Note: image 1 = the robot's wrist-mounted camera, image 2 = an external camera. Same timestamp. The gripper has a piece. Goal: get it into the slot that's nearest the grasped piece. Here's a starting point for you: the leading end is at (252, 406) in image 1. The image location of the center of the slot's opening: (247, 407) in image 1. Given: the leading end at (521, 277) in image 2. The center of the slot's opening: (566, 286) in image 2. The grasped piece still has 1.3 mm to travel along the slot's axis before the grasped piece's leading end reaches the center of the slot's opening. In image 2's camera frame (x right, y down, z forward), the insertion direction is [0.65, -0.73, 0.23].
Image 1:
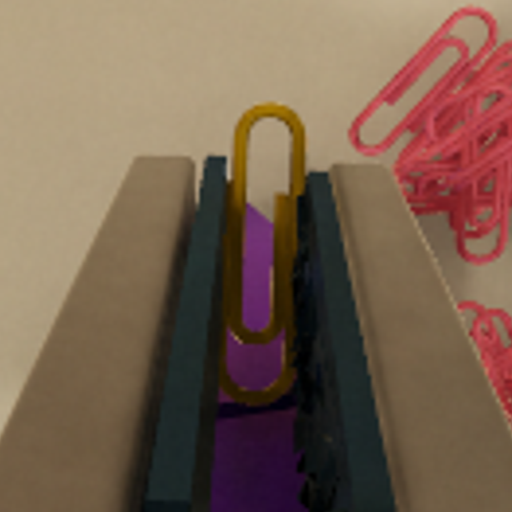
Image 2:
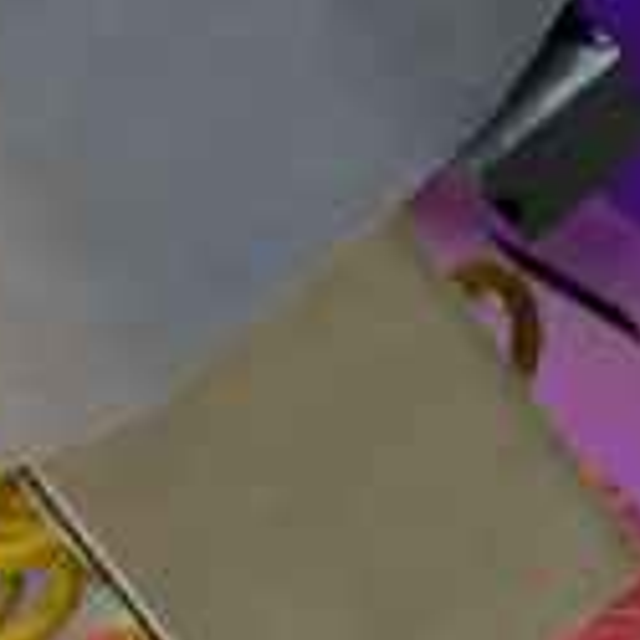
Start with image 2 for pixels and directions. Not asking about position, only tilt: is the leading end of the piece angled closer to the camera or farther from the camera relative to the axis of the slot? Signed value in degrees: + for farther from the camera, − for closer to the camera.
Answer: -23
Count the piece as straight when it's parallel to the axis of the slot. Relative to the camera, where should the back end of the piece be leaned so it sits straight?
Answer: Toward the camera
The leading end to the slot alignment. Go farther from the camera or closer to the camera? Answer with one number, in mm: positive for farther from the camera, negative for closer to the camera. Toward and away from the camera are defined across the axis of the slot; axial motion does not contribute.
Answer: 1.0
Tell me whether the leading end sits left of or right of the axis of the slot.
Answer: left
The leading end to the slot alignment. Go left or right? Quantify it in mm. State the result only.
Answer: right, 1.8 mm
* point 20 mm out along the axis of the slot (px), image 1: (208, 223)
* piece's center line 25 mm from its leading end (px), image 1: (262, 148)
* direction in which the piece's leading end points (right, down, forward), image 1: [-0.04, 1.00, 0.03]
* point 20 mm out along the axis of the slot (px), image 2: (277, 614)
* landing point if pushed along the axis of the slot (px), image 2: (539, 256)
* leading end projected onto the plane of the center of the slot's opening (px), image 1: (255, 416)
